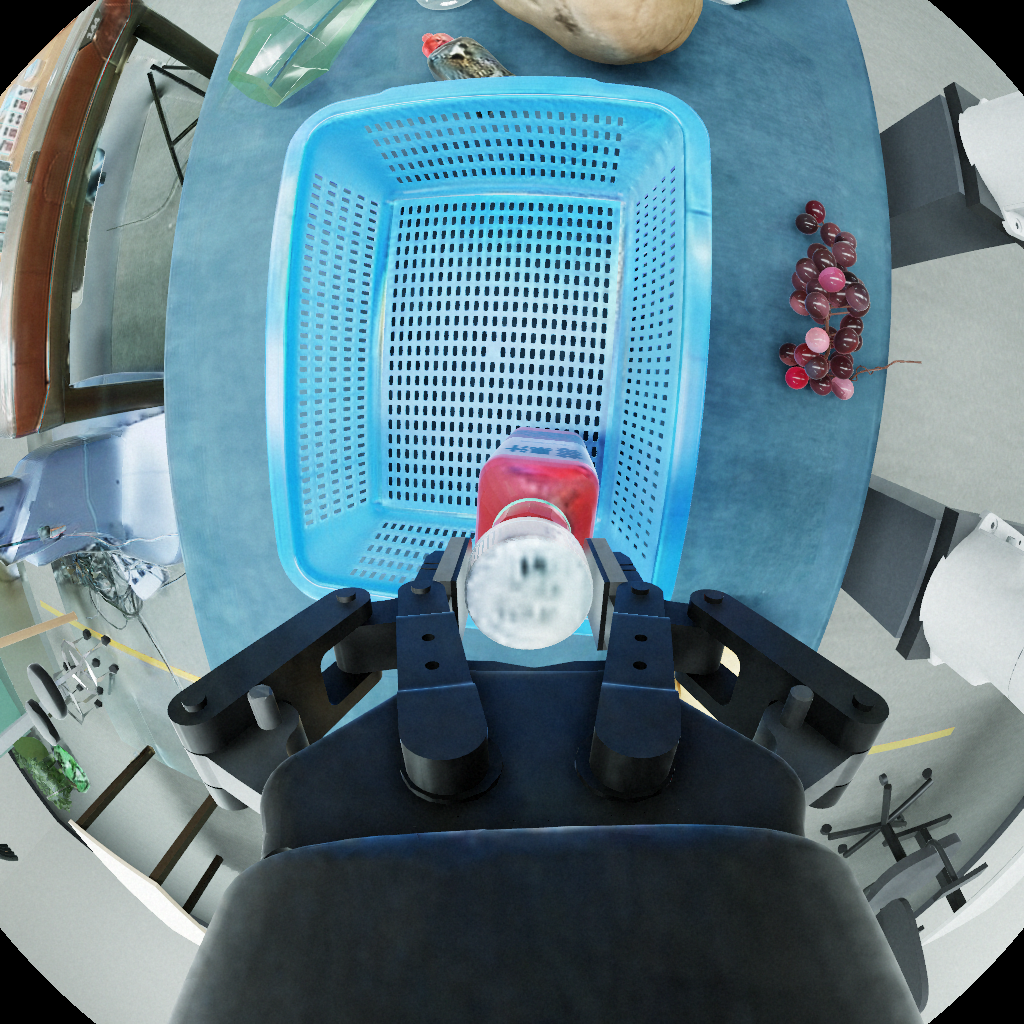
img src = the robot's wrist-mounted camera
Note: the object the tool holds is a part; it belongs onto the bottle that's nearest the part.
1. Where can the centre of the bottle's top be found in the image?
[528, 553]
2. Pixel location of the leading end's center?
[527, 574]
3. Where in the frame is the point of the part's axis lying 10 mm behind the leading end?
[528, 587]
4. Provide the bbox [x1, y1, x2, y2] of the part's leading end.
[467, 517, 587, 625]
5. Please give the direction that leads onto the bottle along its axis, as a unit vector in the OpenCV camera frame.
[0.11, -0.29, 0.95]
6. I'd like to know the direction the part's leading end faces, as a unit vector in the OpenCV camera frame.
[0.01, -0.29, 0.96]
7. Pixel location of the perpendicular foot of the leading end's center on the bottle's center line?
[521, 585]
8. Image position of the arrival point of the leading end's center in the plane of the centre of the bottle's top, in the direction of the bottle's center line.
[533, 543]
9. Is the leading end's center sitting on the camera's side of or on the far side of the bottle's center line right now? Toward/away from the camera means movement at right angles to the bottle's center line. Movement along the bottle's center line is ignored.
camera's side
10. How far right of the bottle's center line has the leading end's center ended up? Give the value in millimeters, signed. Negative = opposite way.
1
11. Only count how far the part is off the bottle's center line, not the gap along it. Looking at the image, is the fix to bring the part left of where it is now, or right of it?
The fix is to bring it left.
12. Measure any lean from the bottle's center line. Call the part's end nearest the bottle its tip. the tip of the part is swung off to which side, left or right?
left
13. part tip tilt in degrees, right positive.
-5.8
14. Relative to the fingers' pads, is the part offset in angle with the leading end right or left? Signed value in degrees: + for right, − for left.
-0.6
